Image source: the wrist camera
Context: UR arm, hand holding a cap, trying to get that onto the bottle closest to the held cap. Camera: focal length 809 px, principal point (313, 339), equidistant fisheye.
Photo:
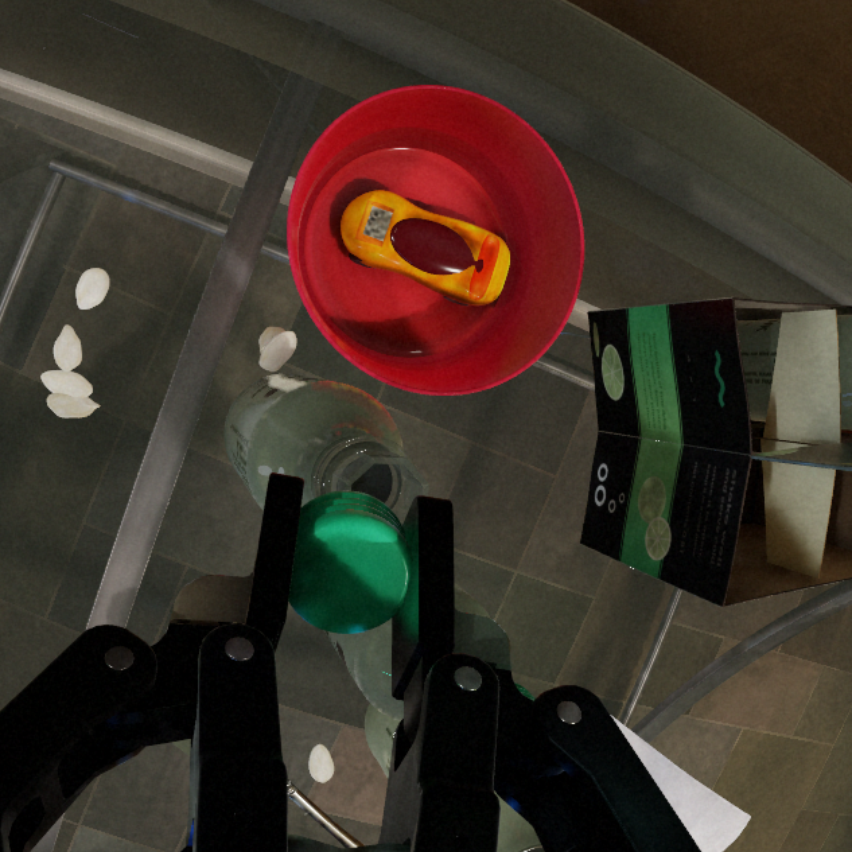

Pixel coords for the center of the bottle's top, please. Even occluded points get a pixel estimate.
(386, 500)
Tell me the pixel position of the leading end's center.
(344, 546)
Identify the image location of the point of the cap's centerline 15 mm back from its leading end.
(348, 575)
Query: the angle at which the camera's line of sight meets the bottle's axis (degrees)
18.8°
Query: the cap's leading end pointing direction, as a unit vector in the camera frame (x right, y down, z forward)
[-0.02, -0.13, 0.99]
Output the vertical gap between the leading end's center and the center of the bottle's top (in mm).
6.4 mm
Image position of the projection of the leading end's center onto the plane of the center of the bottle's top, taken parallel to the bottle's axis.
(337, 539)
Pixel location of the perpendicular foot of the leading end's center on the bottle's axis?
(394, 505)
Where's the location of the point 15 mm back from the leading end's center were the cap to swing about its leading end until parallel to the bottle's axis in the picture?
(361, 564)
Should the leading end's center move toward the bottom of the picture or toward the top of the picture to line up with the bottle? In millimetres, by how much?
up, 8.3 mm
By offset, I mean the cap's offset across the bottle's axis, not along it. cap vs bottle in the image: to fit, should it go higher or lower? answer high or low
high
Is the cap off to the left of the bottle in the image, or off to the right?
It's off to the left.
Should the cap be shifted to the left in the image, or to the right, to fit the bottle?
It should be shifted to the right.
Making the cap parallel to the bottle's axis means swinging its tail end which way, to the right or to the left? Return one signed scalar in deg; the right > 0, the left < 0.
9.3
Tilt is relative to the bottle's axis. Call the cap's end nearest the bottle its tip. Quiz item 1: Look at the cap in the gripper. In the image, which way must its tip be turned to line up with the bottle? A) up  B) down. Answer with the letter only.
B
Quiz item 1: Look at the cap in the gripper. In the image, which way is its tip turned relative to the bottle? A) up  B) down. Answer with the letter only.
A
